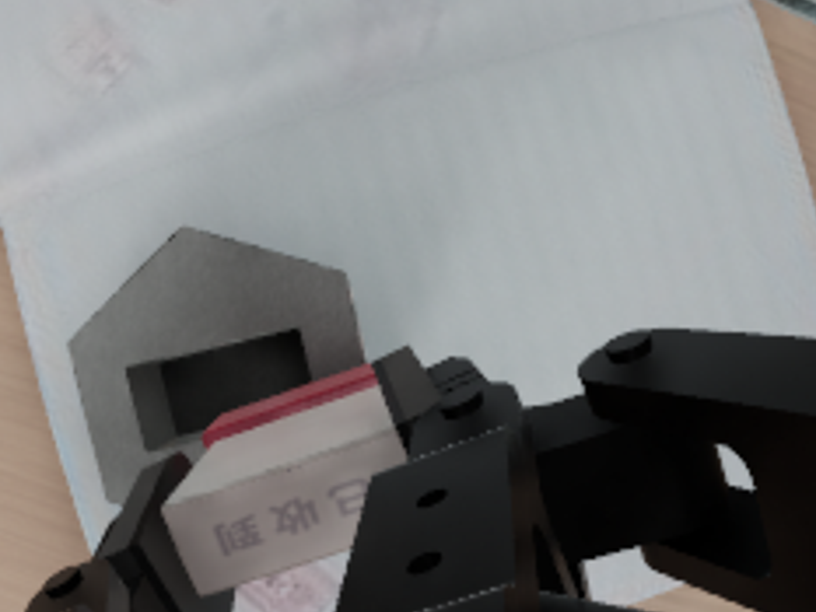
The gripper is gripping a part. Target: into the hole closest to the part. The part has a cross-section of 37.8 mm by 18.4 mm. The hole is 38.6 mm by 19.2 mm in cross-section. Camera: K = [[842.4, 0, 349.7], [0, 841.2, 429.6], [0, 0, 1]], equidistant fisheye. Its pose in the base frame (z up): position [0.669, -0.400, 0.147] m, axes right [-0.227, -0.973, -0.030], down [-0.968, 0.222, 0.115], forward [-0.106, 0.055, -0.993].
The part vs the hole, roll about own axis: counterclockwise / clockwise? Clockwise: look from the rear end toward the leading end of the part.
Counterclockwise
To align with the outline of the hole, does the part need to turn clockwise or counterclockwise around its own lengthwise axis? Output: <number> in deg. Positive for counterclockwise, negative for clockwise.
-6
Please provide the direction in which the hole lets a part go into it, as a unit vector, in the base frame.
[0.00, 0.00, -1.00]
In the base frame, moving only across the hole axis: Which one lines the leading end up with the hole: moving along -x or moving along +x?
+x
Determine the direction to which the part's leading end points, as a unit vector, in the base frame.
[0.07, 0.00, -1.00]
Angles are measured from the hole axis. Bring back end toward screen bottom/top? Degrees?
Toward screen top, 4°
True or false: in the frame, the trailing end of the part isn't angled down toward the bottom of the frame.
False
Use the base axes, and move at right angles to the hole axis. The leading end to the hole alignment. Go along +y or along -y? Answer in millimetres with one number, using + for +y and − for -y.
18.3
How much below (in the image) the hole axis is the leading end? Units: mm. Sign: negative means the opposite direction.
7.8
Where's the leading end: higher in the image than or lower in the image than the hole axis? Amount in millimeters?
Lower, 7.8 mm
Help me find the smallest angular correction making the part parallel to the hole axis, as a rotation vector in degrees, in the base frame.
[0, 4, 0]
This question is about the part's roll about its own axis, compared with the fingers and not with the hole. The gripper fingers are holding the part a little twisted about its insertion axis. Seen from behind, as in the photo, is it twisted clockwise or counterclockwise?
Clockwise
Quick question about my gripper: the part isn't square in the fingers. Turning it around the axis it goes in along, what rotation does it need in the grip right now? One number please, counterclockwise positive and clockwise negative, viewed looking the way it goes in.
6°
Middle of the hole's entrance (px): [220, 389]
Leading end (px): [317, 427]
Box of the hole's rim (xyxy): [124, 323, 319, 453]
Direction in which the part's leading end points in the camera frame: [0.01, -0.19, 0.98]
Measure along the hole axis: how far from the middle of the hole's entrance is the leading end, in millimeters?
Unclear when looking along the axis: probably 0 to 6 mm. A look from the side would help.
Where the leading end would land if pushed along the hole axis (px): [317, 426]
